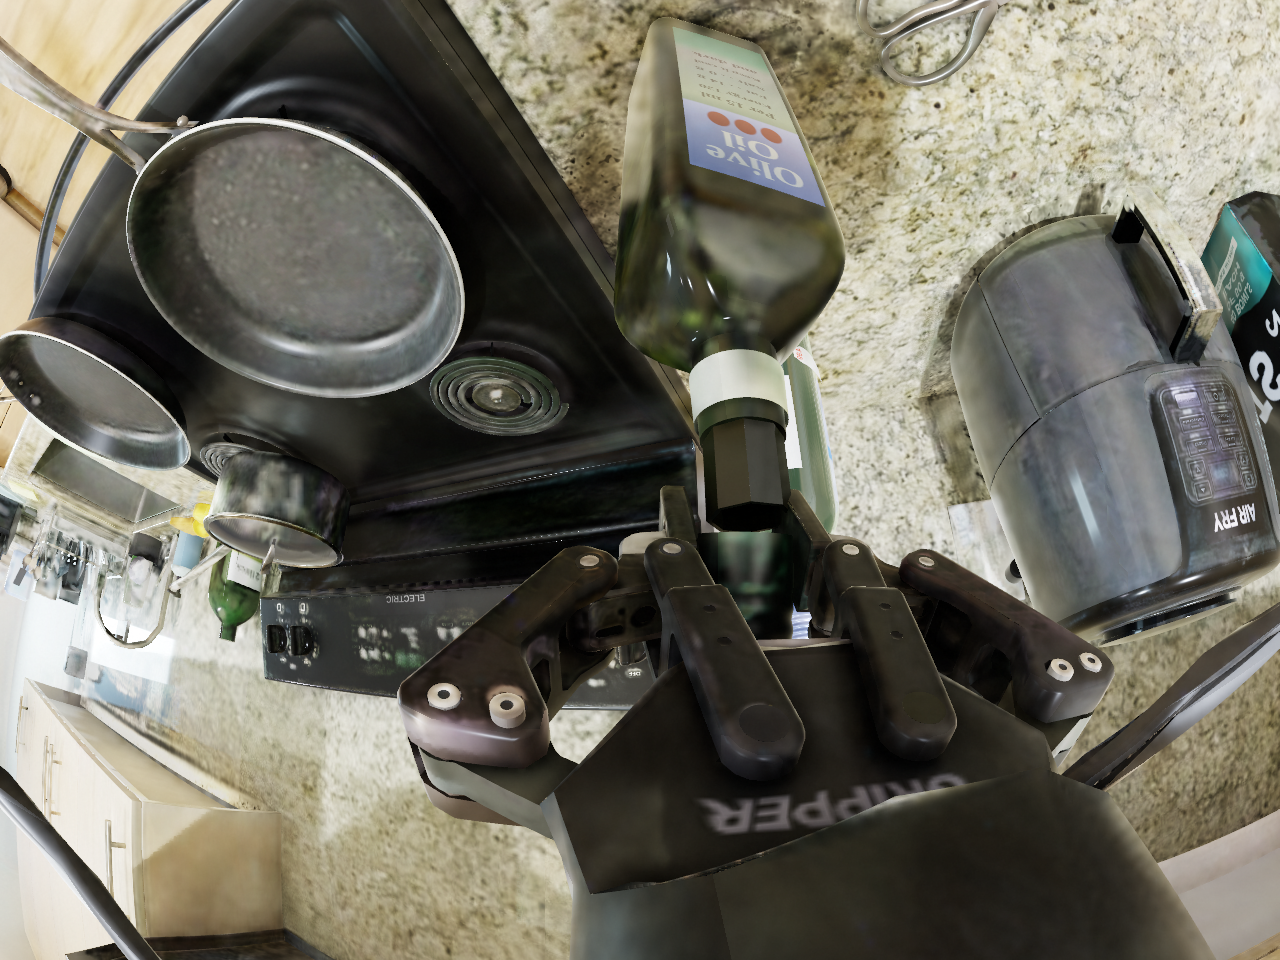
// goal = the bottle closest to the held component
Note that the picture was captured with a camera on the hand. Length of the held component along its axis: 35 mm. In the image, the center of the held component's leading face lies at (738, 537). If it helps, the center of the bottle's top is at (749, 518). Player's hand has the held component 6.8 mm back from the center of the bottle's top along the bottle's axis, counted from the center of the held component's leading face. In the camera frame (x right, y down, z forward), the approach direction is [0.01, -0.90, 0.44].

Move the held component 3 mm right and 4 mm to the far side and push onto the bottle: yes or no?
No. Swing the held component's back end 4° right and 14° to the near side, pivoting on its leading end. Then make that move, and slide it straight on.

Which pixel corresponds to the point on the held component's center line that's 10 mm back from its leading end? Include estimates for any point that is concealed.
(738, 573)

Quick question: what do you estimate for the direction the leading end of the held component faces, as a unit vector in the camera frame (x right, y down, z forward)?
[0.03, -0.98, 0.20]

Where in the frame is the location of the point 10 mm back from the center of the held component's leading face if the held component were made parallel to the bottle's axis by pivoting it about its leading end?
(740, 571)

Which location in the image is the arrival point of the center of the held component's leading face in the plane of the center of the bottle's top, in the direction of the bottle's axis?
(737, 514)
